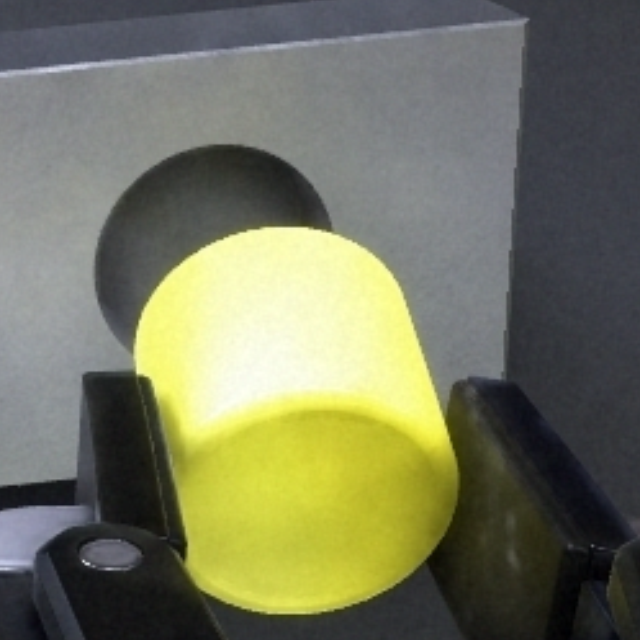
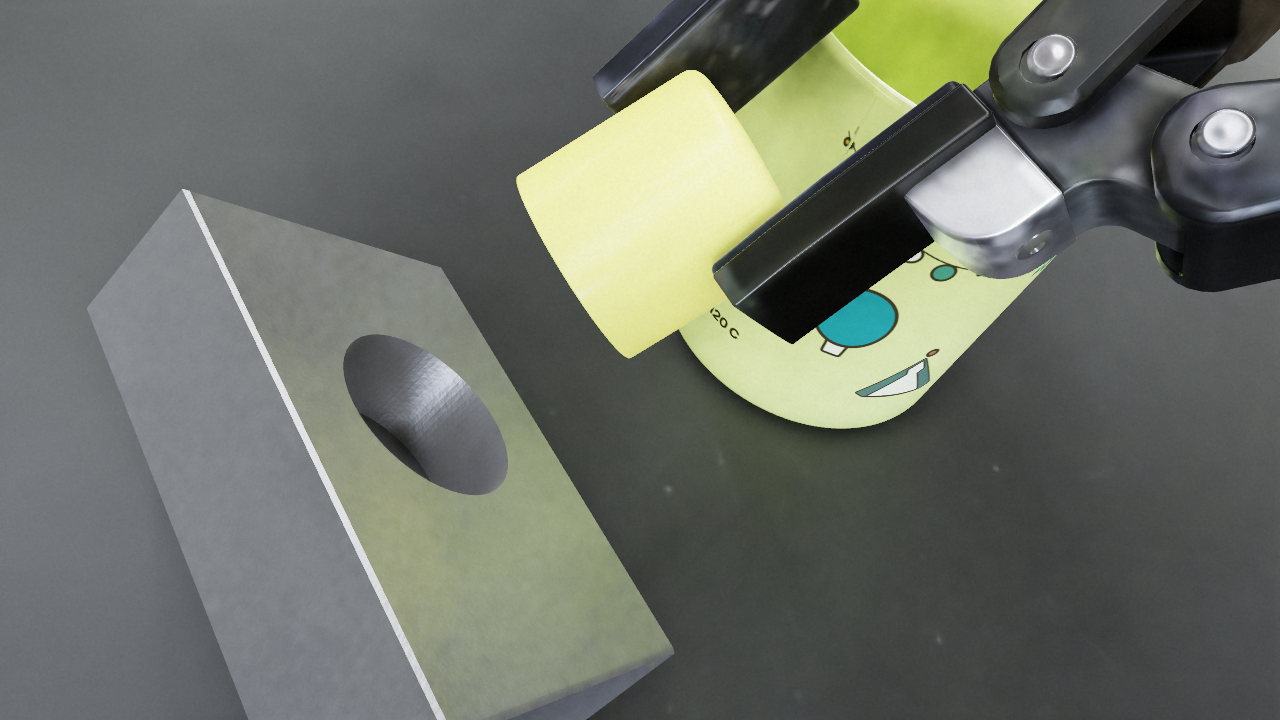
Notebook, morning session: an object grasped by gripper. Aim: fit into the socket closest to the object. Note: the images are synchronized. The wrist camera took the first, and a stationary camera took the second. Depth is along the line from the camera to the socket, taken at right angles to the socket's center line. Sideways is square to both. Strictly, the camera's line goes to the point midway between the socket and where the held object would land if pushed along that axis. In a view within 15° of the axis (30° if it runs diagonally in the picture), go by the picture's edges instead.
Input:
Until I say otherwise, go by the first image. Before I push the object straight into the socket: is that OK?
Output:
Not yet. Tilt the object's rear end 4.6° right and 14.7° up in the image, pivoting on its leading end. Shift the object 0.08 cm right and 0.16 cm down in the image. Then slide it straight in.
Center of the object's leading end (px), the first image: x=270, y=344
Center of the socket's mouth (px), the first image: x=214, y=265
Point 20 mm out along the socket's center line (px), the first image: x=248, y=315
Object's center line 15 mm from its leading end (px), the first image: x=288, y=425
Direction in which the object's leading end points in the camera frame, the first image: [0.02, -0.64, 0.76]
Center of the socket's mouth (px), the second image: x=430, y=411
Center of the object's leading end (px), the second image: x=575, y=268
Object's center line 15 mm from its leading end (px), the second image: x=663, y=213
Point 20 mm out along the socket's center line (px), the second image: x=514, y=330
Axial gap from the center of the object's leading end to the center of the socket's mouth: 3.43 cm
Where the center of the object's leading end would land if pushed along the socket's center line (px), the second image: x=425, y=414
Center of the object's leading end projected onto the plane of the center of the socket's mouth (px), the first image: x=209, y=254
